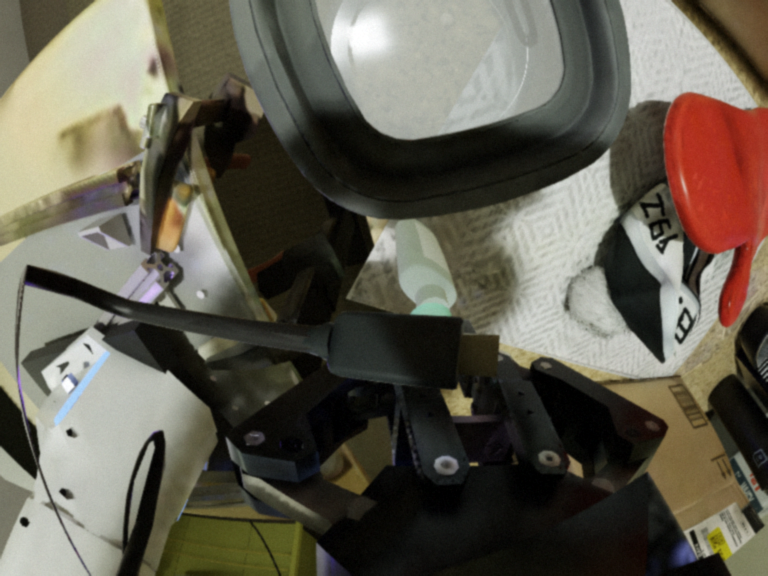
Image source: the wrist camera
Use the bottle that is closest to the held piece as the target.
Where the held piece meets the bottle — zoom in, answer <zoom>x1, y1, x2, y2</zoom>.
<zoom>370, 270, 470, 370</zoom>
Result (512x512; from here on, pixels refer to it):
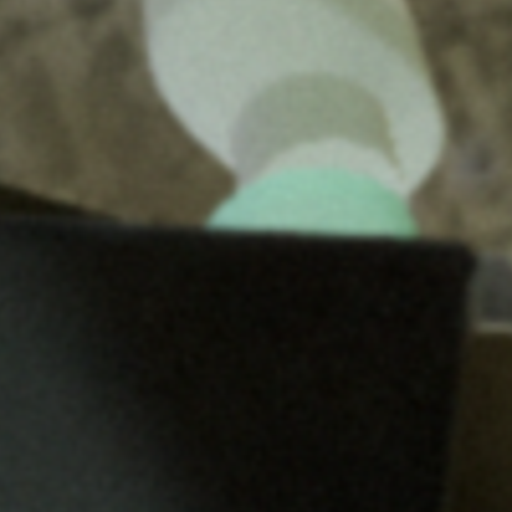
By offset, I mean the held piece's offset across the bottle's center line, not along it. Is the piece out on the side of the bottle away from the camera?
No
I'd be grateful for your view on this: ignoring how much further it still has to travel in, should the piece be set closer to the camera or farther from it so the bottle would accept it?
farther
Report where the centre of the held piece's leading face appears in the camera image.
(307, 255)
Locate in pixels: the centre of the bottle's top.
(324, 209)
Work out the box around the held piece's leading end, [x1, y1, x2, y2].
[195, 165, 419, 338]
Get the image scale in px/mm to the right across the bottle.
9.5
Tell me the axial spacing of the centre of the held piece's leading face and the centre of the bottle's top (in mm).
9.9 mm
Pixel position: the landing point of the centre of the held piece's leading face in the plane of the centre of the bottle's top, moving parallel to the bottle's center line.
(296, 198)
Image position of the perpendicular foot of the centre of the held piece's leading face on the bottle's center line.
(337, 266)
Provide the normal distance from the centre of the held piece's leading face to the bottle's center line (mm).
3.4 mm
